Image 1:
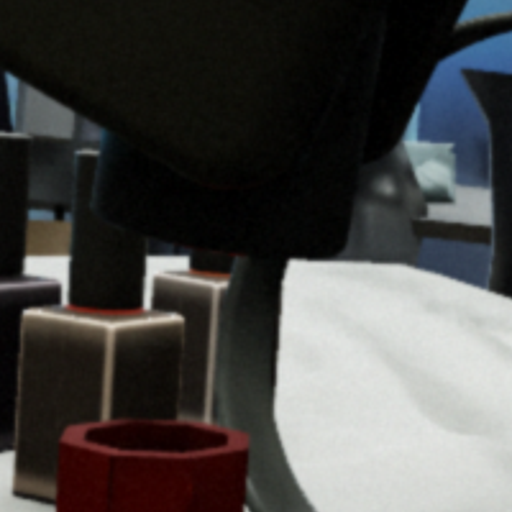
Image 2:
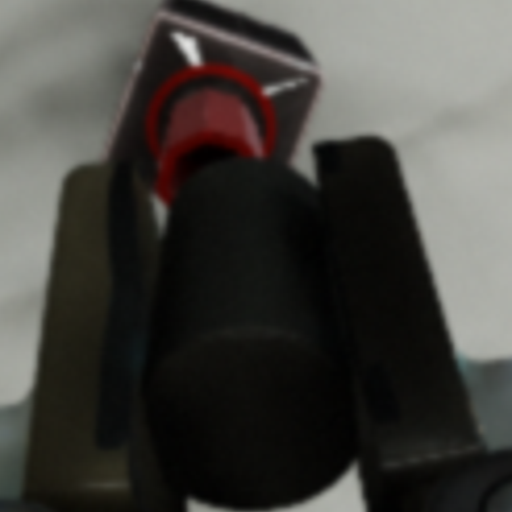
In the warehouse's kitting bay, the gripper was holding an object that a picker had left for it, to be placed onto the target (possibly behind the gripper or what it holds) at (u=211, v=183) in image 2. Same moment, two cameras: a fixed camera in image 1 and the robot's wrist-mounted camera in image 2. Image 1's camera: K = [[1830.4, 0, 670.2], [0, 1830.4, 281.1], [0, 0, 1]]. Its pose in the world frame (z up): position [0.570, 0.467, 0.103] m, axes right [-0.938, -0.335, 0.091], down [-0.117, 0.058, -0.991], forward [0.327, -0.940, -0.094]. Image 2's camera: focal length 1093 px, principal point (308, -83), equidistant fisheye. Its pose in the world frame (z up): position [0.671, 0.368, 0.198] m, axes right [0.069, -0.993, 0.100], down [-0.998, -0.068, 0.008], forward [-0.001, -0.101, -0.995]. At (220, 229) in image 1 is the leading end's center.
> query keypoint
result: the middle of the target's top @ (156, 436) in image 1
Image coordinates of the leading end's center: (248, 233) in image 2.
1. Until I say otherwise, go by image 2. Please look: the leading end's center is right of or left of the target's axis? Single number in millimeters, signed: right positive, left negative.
3.5

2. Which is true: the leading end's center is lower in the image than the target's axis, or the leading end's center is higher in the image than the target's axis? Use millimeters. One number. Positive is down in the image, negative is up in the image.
1.7

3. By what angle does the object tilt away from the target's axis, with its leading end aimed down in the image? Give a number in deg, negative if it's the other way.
-7

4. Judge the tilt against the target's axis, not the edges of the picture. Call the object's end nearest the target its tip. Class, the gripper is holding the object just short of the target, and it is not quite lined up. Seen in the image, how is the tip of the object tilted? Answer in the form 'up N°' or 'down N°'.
up 7°

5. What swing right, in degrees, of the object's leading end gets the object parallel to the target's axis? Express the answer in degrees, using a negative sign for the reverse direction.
-3

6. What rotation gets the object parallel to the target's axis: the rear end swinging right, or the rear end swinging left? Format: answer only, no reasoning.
right
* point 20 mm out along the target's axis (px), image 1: (176, 135)
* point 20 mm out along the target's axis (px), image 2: (214, 235)
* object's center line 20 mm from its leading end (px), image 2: (249, 329)
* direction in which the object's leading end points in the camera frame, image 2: [-0.06, -0.14, 0.99]
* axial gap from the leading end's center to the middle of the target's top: 13.9 mm
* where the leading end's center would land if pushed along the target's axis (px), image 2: (242, 197)
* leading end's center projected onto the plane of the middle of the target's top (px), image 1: (206, 432)
